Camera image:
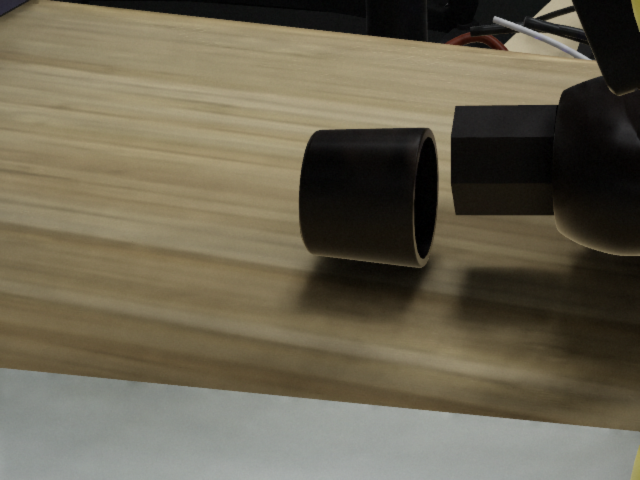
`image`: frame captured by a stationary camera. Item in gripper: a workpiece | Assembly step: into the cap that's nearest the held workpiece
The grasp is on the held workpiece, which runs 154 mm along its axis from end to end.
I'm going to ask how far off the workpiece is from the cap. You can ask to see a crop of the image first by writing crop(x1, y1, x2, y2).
crop(260, 0, 640, 380)
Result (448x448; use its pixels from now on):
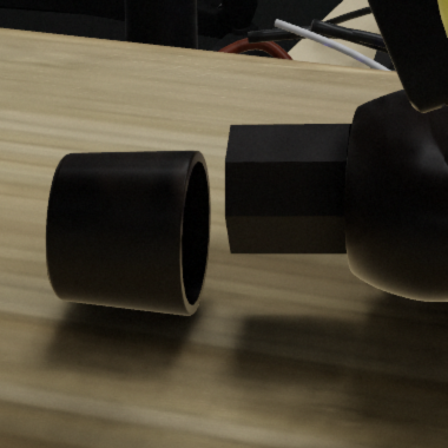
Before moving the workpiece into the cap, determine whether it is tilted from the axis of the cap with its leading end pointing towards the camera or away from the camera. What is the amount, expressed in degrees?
Towards, 1°
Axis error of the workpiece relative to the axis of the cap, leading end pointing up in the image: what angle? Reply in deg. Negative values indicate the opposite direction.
-3
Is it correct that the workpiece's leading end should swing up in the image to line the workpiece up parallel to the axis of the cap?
Yes
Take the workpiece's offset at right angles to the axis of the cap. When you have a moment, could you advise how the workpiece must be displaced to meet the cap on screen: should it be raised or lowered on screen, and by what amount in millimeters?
Lowered, 8.7 mm
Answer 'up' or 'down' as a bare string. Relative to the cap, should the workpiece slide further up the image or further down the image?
down
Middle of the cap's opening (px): (195, 233)
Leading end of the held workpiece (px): (234, 189)
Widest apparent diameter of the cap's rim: 144 px
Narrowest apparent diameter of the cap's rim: 27 px
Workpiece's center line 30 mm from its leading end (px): (393, 188)
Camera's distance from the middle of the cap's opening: 49.3 cm
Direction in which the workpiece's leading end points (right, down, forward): [-0.98, 0.00, 0.21]
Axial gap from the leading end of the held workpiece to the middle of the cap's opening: 0.0070 m
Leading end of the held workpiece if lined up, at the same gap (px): (231, 235)
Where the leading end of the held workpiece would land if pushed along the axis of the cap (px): (198, 187)
